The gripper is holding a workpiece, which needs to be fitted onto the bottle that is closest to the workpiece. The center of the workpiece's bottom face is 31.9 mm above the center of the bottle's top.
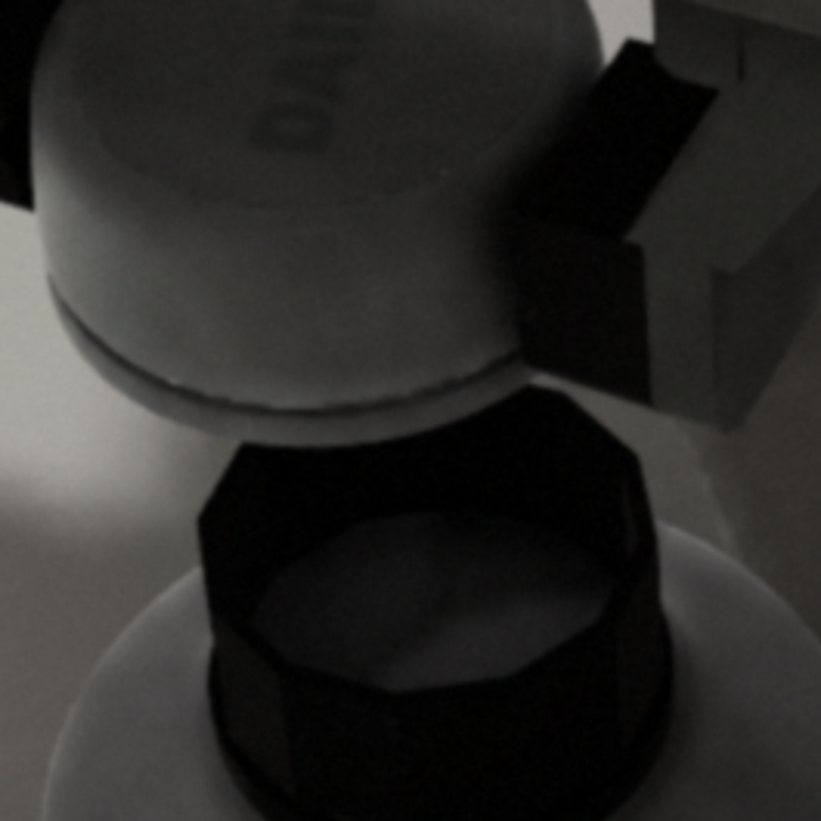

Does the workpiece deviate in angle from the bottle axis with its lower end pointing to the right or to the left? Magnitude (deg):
Left, 0.5 degrees
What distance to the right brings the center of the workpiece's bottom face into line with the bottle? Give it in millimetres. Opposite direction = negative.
4.2
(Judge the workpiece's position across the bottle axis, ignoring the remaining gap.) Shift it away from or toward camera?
Away
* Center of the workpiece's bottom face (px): [332, 243]
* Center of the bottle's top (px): [424, 530]
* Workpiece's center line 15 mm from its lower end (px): [315, 83]
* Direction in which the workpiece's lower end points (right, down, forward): [0.15, 0.68, 0.71]
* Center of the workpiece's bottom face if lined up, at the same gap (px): [391, 223]
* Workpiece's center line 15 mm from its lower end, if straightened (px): [313, 84]
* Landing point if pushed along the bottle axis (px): [369, 550]
